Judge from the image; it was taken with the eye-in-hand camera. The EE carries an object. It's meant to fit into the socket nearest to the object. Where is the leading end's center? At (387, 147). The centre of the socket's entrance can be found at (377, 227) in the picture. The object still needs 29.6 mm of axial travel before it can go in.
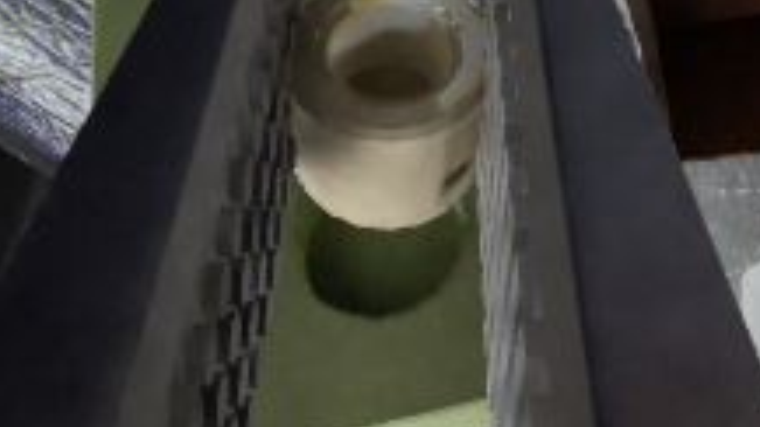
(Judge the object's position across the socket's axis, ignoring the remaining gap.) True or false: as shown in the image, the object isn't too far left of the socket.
True
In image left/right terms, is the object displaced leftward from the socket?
No
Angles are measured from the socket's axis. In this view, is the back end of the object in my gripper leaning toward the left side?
No
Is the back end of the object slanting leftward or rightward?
It slants rightward.
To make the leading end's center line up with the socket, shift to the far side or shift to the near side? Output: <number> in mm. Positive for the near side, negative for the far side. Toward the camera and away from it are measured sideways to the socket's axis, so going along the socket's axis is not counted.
-4.2
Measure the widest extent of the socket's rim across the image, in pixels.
179 px
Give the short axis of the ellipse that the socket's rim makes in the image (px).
166 px
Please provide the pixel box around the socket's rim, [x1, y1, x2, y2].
[290, 147, 464, 316]
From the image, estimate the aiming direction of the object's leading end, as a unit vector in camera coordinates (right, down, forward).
[-0.03, 0.68, 0.74]
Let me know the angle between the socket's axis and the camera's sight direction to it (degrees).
22 degrees
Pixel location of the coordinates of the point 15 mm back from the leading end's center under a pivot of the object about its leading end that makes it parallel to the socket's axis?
(366, 73)
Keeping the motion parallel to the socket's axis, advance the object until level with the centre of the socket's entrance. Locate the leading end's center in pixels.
(415, 246)
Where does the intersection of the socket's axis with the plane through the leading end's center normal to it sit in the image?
(339, 124)
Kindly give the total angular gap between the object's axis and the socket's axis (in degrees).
10 degrees
